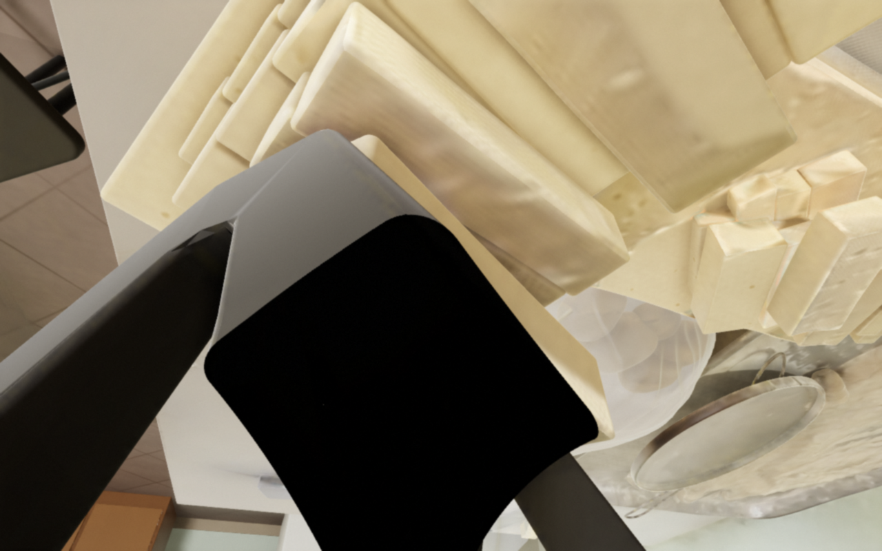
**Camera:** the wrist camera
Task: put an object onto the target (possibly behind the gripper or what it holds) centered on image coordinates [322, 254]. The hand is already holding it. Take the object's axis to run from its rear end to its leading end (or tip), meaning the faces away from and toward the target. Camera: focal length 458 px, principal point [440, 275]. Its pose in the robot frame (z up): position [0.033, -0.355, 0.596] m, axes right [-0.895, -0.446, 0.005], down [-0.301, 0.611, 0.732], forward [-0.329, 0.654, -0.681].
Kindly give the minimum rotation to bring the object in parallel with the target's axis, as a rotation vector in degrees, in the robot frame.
[0, -2, 0]
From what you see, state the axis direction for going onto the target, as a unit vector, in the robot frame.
[0.00, 0.00, -1.00]
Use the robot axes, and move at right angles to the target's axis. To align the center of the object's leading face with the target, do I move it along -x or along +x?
+x
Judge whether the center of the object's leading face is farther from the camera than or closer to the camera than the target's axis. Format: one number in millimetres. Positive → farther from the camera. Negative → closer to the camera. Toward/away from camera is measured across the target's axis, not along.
-15.8
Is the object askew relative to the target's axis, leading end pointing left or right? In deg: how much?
Right, 1 degree
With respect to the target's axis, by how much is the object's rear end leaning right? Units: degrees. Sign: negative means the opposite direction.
-1
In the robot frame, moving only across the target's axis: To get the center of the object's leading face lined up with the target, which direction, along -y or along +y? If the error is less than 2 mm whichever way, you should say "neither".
+y
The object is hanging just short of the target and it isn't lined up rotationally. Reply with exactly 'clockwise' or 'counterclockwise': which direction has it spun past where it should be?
clockwise
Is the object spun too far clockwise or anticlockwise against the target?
clockwise
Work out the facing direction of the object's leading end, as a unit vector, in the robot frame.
[-0.03, 0.00, -1.00]
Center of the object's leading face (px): [449, 290]
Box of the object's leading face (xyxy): [249, 137, 587, 378]
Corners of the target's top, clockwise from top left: [210, 141], [448, 295], [396, 329], [167, 204]
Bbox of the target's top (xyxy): [167, 141, 448, 329]
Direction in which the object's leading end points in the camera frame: [0.02, -0.72, 0.69]
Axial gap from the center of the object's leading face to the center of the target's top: 18.9 mm
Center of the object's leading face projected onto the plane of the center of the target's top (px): [447, 200]
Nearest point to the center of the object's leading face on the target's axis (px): [300, 342]
